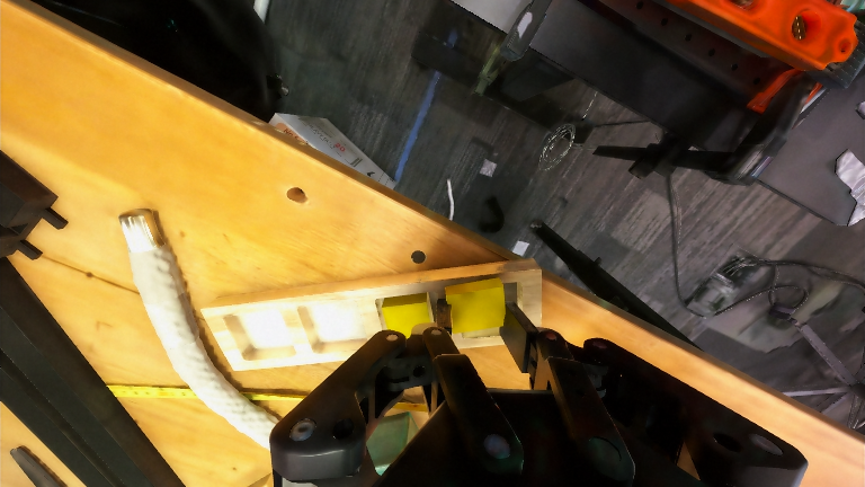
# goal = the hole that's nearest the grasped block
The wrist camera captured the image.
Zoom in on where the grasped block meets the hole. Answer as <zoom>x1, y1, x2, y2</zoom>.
<zoom>390, 190, 550, 350</zoom>
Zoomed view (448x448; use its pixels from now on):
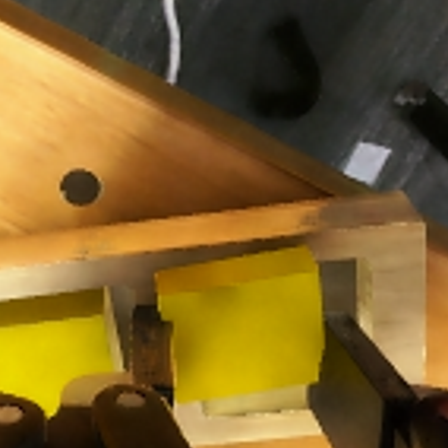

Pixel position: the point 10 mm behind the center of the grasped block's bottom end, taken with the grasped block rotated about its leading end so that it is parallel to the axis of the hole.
(243, 339)

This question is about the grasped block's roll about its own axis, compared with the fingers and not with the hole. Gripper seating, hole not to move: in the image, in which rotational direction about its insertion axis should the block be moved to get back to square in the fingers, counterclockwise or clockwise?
Clockwise

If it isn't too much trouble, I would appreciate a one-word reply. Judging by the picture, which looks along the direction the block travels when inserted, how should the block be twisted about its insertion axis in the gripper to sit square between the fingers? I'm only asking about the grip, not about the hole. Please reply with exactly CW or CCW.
CW

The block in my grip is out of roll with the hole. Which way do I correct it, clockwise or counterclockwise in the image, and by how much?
Clockwise, by 3°.

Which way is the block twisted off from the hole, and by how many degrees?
Counterclockwise, 3°

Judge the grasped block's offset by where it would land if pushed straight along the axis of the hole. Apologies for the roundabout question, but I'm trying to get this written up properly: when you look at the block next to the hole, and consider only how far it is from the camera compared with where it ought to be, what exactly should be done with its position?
Move it farther from the camera

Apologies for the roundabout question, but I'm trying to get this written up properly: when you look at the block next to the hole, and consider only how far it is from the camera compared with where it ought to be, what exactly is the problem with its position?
It's too close to the camera

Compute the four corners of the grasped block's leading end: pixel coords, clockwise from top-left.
(152, 270), (306, 244), (319, 350), (173, 374)

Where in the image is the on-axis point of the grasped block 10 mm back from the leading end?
(244, 338)

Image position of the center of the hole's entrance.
(281, 341)

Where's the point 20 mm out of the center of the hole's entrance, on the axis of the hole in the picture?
(298, 402)

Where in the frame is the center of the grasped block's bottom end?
(237, 311)

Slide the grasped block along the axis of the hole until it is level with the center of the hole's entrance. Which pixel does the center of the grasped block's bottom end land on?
(235, 302)

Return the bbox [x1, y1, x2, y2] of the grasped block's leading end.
[152, 244, 319, 374]

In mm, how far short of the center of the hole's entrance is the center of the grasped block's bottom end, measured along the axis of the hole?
4 mm
